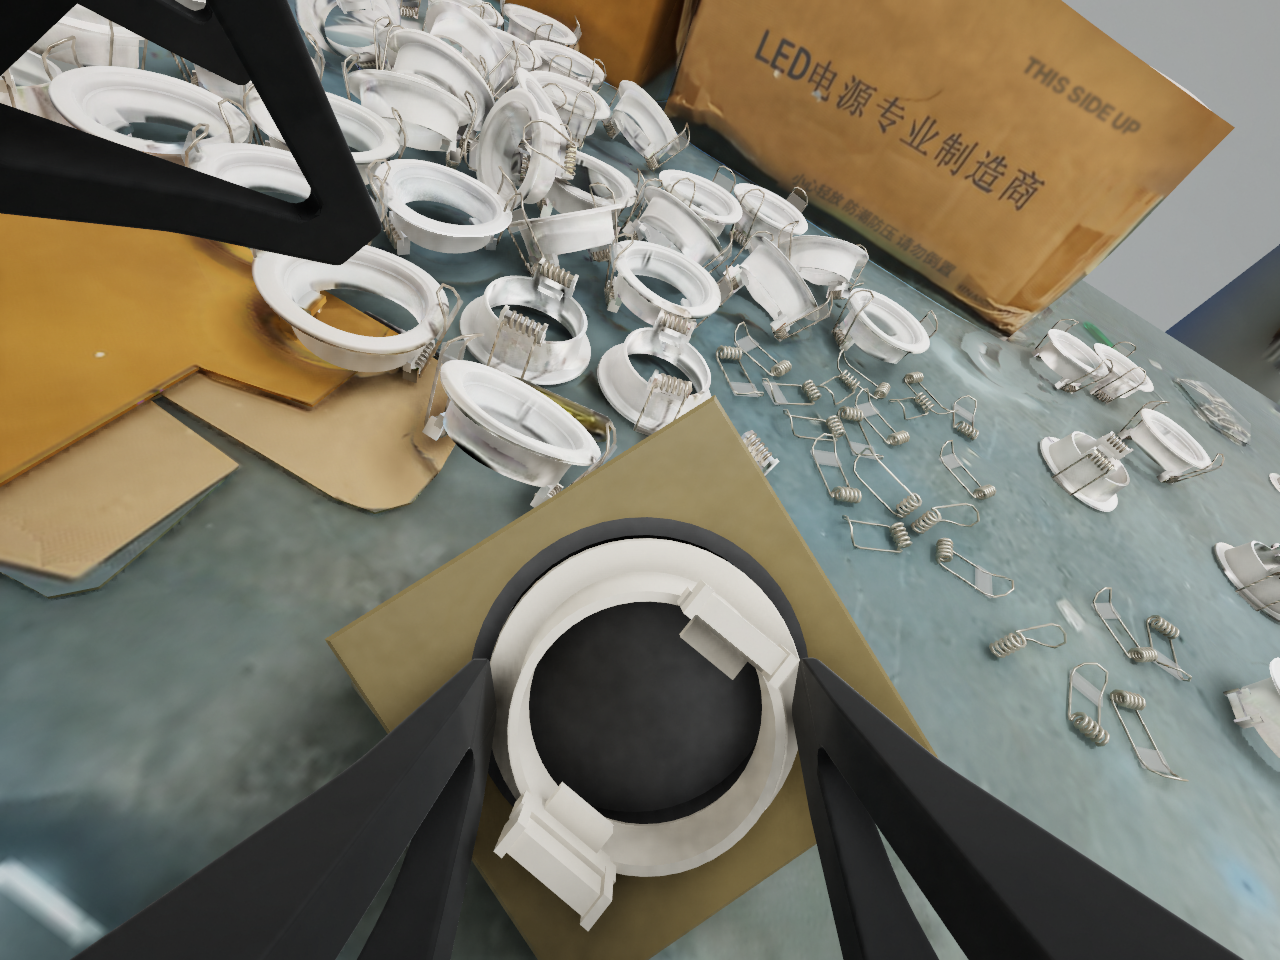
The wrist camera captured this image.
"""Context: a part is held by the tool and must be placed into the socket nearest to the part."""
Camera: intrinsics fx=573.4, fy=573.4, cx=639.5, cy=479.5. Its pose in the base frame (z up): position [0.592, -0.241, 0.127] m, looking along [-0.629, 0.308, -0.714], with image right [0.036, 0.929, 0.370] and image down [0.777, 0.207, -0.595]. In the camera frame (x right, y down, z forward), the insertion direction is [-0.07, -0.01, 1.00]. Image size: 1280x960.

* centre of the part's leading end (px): (645, 697)
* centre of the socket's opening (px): (642, 688)
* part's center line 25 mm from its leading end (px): (647, 749)
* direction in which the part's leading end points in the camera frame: [-0.01, 0.06, 1.00]
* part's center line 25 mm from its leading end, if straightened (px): (658, 760)
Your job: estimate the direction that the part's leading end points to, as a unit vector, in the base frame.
[-0.58, 0.31, -0.75]
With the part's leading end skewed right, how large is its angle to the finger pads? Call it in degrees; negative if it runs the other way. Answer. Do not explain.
0
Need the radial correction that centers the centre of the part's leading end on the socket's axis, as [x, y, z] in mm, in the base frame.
[0.1, 0.0, -0.1]
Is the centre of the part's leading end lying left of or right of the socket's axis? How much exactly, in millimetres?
0 mm
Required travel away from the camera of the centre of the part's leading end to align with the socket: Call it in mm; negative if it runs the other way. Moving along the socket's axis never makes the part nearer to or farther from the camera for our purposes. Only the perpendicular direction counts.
0
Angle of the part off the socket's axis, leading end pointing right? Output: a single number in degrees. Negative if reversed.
3
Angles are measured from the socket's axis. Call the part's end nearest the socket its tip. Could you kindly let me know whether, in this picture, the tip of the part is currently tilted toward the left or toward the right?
The tip is tilted toward the right.
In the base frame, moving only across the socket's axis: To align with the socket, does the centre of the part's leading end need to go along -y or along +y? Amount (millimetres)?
0 mm
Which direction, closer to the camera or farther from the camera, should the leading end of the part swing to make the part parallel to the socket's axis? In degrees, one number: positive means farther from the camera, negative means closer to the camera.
-5
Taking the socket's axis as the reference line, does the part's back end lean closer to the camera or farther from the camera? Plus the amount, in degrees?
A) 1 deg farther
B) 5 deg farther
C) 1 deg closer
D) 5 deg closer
D
